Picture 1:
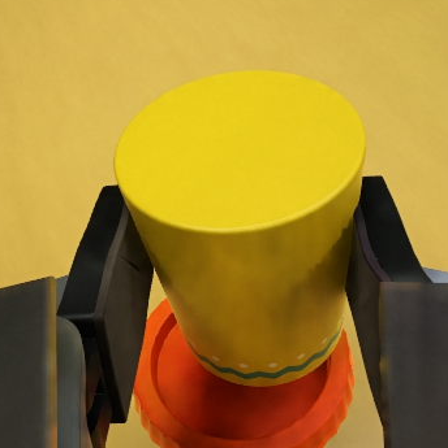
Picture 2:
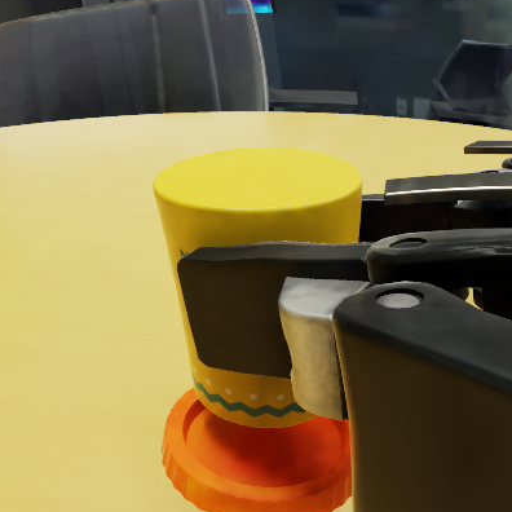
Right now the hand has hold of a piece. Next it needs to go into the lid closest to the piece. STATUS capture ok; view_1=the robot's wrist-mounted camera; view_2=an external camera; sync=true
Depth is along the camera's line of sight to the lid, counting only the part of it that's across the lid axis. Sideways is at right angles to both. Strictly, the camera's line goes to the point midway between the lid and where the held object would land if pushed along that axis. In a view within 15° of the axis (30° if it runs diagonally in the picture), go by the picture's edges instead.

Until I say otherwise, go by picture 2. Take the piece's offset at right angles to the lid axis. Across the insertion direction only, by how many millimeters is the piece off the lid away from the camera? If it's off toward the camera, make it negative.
+7.0 mm
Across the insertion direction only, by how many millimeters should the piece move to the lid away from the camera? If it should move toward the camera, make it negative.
-7.0 mm
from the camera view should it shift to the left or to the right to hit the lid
to the right
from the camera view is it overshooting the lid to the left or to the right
to the left
